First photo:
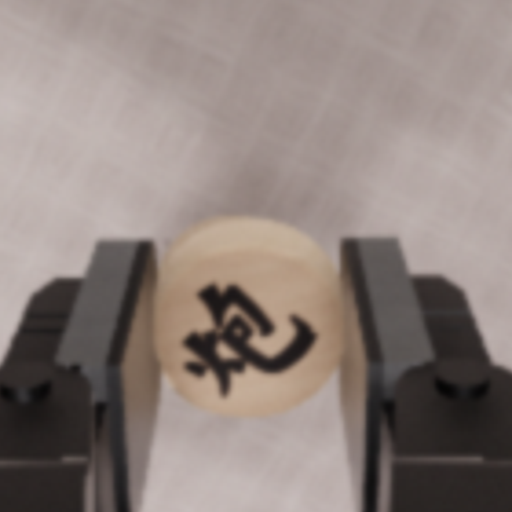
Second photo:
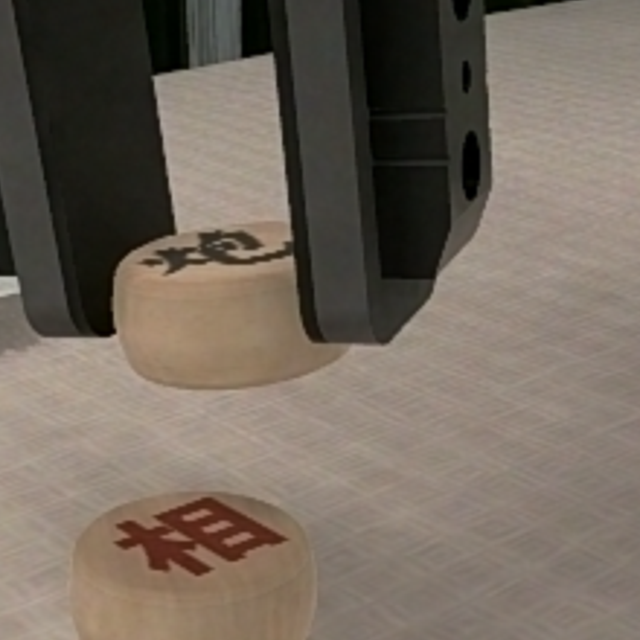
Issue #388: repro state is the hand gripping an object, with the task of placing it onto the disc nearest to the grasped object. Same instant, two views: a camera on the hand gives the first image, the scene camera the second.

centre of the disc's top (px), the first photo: (239, 347)
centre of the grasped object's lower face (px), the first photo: (250, 300)
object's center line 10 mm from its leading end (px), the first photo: (249, 333)
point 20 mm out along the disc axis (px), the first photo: (253, 412)
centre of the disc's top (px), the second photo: (191, 536)
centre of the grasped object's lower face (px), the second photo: (243, 353)
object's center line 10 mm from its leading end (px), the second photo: (231, 257)
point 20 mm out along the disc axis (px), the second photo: (184, 344)
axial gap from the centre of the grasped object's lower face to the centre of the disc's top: 0.0145 m
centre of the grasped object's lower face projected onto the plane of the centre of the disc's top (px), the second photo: (246, 483)
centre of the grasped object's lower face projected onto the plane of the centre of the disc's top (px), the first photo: (240, 260)
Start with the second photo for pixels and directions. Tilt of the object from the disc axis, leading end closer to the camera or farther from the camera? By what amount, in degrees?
closer, 2°
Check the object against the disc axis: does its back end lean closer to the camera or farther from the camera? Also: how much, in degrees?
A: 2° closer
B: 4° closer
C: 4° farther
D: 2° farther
D
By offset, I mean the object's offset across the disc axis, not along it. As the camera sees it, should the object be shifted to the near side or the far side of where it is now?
the near side
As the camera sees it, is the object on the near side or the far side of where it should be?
the far side
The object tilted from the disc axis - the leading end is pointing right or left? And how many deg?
right, 5°
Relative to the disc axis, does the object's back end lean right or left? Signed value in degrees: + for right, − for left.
-5
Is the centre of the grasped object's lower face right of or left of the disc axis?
right
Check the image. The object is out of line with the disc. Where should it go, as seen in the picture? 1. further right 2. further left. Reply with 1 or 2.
2
